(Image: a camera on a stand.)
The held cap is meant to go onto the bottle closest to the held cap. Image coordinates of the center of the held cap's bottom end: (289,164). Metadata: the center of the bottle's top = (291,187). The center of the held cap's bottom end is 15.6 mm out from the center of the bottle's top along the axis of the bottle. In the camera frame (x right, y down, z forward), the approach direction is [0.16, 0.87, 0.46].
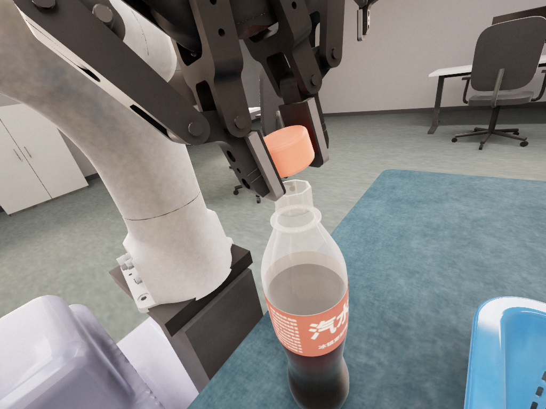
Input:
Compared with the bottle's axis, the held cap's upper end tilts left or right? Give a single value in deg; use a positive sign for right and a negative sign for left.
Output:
-13
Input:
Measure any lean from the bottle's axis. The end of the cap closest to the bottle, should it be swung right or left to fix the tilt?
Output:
It should be swung left.
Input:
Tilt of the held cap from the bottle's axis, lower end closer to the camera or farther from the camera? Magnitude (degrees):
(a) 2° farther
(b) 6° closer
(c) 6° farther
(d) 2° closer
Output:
c
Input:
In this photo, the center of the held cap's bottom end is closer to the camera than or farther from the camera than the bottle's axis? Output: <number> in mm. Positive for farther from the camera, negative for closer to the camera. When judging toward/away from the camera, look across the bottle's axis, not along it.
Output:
-3.7
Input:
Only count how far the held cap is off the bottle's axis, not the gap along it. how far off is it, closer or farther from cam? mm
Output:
closer, 3.7 mm
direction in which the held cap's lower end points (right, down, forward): [0.37, 0.77, 0.51]
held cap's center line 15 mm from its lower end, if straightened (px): (286,137)
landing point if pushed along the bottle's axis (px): (293,189)
